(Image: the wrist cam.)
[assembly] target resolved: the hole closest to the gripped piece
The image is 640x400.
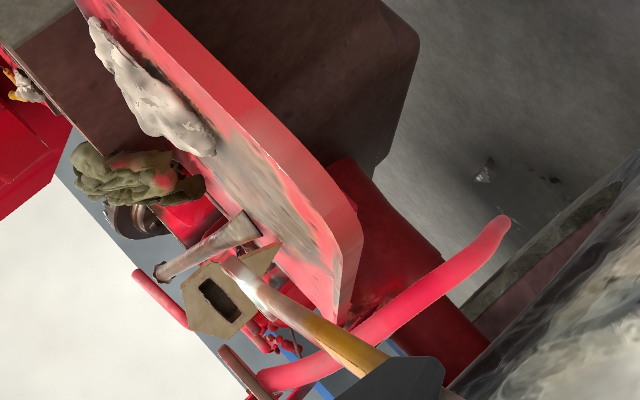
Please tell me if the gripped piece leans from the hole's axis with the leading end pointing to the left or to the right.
left
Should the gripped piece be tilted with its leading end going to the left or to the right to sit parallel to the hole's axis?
right
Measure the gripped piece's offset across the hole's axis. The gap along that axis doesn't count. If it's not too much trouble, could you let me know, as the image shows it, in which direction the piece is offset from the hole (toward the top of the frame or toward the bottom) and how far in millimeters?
Toward the top of the frame, 29.5 mm
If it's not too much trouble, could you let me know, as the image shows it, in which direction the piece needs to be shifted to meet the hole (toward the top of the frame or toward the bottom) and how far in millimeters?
Toward the bottom of the frame, 29.5 mm
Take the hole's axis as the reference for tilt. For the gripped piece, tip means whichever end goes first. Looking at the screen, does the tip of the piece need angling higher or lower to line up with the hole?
Lower
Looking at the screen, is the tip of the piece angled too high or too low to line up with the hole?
Too high
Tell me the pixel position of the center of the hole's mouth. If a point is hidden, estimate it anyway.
(220, 300)
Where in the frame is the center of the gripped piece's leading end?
(246, 284)
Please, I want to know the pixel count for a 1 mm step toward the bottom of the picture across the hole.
1.3
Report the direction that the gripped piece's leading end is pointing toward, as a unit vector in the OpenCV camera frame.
[-0.32, 0.00, 0.95]
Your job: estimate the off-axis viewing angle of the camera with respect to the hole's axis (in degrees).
7 degrees
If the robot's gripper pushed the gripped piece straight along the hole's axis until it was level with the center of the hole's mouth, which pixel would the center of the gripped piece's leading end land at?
(214, 263)
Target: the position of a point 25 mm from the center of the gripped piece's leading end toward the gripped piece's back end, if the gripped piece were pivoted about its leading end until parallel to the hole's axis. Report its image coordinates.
(252, 288)
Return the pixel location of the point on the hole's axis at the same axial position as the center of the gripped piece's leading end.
(254, 347)
